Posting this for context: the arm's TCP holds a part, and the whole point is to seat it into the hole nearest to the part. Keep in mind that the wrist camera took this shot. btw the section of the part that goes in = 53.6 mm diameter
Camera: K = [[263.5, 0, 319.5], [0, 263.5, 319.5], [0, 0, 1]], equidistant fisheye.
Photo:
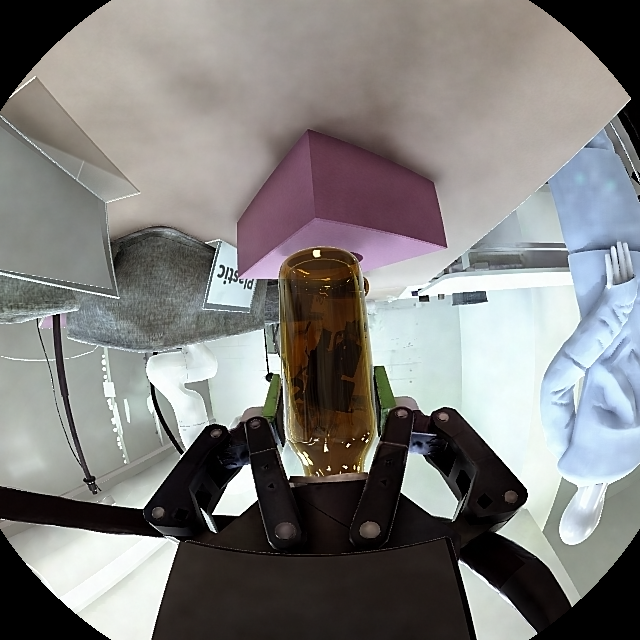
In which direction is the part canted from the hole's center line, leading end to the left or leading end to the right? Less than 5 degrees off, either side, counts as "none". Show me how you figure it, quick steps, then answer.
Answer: Leading end at (319, 264)
50 mm back along its center line: (325, 340)
If it were straight, that would be at (325, 342)
The difference has a component of 0.1 px to the left
At about 1.64 px/mm, that's 0.1 / 1.64 = 0.1 mm
Its tail end leans asin(0.1 / 50) = 0° that way
Answer: none

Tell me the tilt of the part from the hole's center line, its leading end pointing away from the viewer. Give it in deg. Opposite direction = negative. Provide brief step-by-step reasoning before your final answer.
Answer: If it were straight, the part would be seen about 77° from end-on
It's seen about 62° from end-on
Its tail end leans 77 - 62 = 15° toward the viewer, so its leading end points away from the viewer
Answer: 15
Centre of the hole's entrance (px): (325, 261)
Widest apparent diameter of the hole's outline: 76 px
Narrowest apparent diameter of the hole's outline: 18 px
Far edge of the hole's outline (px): (325, 269)
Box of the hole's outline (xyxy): [287, 250, 363, 270]
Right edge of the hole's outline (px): (362, 259)
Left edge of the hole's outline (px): (287, 265)
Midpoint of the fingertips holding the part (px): (329, 381)
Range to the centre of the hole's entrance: 20.4 cm
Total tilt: 15 degrees
